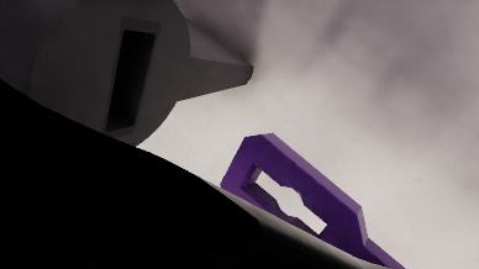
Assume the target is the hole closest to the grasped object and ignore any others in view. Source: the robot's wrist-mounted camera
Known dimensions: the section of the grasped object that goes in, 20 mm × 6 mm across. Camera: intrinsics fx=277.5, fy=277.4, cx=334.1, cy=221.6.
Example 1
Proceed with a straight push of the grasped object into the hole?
Not yet. Tilt the grasped object's rear end 6° toward the top of the picture and 9° to the far side, pivoting on its leading end. Turn it 2° counterclockwise, as seen from its rear end. Move the grasped object 3.9 mm to the near side. Then slide it straight in.
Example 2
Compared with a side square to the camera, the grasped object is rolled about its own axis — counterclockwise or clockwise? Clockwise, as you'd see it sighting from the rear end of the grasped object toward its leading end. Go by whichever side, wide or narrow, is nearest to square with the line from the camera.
Counterclockwise
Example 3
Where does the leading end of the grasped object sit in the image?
[238, 160]
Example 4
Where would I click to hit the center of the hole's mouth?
[129, 84]
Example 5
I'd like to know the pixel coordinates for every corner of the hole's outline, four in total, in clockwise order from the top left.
[123, 29], [155, 34], [134, 125], [105, 132]
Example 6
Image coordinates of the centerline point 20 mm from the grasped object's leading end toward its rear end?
[302, 213]
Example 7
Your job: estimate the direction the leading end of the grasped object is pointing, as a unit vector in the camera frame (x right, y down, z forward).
[-0.77, -0.64, -0.01]
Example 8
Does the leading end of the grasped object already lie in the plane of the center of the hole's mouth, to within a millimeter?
No
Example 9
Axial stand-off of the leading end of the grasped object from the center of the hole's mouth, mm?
25.7 mm
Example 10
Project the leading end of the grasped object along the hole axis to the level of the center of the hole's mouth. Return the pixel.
[138, 93]
